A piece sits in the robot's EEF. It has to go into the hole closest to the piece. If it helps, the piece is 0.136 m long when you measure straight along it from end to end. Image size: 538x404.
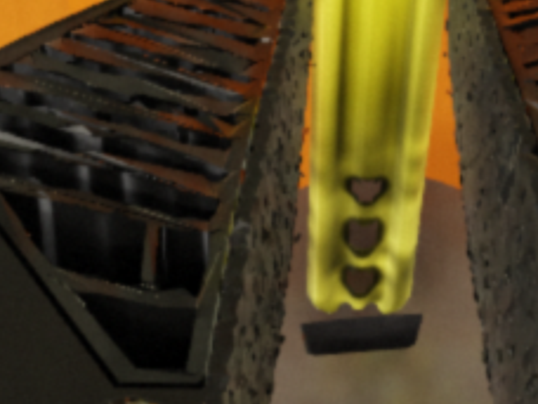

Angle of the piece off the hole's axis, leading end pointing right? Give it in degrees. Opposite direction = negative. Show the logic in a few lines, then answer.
Leading end at (358, 307)
50 mm back along its center line: (374, 81)
If it were straight, that would be at (286, 80)
The difference has a component of 82.9 px right
At about 9.35 px/mm, that's 82.9 / 9.35 = 8.9 mm
Its tail end leans asin(8.9 / 50) = 10° that way, so its leading end points left
So: -10

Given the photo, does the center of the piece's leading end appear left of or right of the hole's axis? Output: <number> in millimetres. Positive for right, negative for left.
0.8

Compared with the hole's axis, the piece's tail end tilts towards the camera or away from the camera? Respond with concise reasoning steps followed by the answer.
Leading end at (358, 307)
50 mm back along its center line: (374, 81)
If it were straight, that would be at (286, 80)
The difference has a component of 23.5 px towards the camera
At about 7.32 px/mm, that's 23.5 / 7.32 = 3.2 mm
Its tail end leans asin(3.2 / 50) = 4° that way, so its leading end points away from the camera
So: Towards

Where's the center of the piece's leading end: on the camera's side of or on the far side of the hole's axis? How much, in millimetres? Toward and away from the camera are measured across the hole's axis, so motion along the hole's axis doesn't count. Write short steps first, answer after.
Leading end at (358, 307), hole at (360, 334)
Gap along the axis ≈ 3.5 mm
Pushed straight in, it lands at (362, 319)
Its miss has a component of 13.2 px away from the camera
Scale that way ≈ 6.73 px/mm
Offset = 13.2 / 6.73 = 2.0 mm
So: 2.0 mm to the far side
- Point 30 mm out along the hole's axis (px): (321, 214)
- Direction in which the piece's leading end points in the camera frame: [-0.09, 0.67, 0.73]
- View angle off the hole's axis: 29°
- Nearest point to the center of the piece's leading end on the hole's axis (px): (356, 321)
